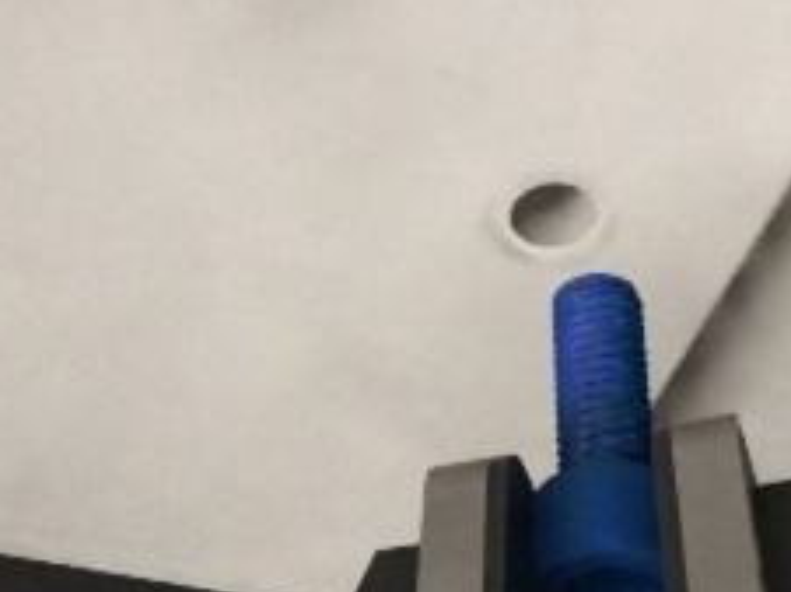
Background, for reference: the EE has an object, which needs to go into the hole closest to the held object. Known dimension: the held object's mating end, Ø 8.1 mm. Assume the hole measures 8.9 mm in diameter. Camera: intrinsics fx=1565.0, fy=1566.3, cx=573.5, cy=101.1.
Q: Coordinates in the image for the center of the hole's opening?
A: (554, 217)
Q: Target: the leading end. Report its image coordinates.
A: (596, 300)
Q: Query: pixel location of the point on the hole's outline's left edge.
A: (510, 220)
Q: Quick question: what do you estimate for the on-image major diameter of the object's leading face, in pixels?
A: 90 px
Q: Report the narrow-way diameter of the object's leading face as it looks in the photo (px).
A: 53 px
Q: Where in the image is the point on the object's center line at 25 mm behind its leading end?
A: (611, 555)
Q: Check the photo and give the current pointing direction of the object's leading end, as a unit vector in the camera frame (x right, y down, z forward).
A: [-0.04, -0.73, 0.68]
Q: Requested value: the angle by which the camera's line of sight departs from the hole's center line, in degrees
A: 43 deg
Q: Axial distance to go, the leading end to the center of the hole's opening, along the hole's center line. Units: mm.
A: 20 mm
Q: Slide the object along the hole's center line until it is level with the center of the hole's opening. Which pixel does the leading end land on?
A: (584, 155)
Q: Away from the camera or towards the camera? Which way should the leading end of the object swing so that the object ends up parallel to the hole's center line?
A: Away
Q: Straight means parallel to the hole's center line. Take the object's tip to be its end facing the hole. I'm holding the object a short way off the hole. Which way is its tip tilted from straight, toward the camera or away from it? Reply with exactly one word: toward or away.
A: toward
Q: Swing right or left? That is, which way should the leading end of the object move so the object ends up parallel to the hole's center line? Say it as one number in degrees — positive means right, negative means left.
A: -1
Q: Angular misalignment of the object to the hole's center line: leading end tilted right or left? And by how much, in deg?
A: Right, 1 deg
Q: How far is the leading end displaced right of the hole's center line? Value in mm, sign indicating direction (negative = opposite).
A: 4
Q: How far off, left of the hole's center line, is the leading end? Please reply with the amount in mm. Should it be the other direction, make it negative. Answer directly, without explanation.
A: -4
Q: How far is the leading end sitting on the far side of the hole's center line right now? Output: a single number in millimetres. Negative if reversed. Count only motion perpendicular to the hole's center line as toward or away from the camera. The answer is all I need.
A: -8
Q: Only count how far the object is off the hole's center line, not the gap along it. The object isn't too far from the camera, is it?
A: No, it isn't.
